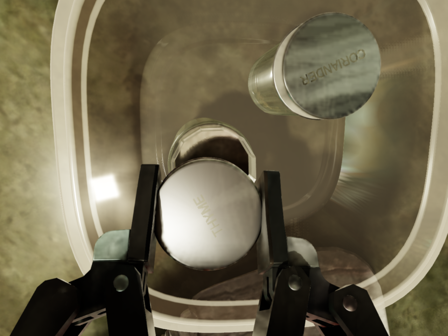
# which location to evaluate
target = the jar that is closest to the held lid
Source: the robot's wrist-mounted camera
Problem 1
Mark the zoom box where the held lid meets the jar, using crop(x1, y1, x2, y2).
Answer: crop(100, 106, 330, 336)
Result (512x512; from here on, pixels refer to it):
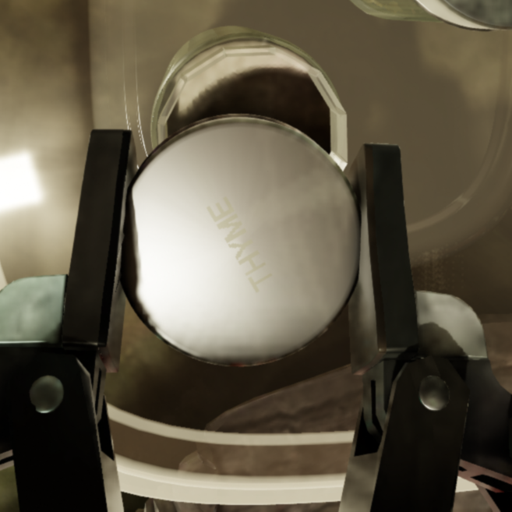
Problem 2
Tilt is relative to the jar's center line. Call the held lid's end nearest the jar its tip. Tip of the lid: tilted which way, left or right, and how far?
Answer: 1.9° to the right
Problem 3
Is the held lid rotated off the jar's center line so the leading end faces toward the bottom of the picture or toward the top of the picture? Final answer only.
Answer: down
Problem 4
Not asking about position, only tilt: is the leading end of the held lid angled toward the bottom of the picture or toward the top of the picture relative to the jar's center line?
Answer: down
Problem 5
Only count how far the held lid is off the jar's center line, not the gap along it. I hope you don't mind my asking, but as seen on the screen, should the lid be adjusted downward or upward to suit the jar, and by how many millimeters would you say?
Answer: Upward, 16.0 mm
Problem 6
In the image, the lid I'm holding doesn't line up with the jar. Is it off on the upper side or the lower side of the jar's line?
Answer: lower
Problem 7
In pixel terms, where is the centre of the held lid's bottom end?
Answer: x=238, y=230
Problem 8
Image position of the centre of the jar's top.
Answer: x=253, y=143
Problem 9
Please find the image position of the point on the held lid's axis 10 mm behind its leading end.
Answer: x=240, y=239
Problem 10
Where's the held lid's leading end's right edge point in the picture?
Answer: x=354, y=227
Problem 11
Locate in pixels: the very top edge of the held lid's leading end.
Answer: x=237, y=113
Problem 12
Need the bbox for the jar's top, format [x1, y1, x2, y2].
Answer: [156, 47, 347, 236]
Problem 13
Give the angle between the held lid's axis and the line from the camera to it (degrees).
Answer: 9.9°
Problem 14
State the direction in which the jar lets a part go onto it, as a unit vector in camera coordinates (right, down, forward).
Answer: [-0.11, -0.17, 0.98]
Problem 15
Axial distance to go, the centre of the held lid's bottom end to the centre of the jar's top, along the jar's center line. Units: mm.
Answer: Unclear from nearly end-on: about 0 to 10 mm. A side view would settle it.
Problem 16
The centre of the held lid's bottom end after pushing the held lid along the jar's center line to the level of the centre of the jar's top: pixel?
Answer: x=237, y=223
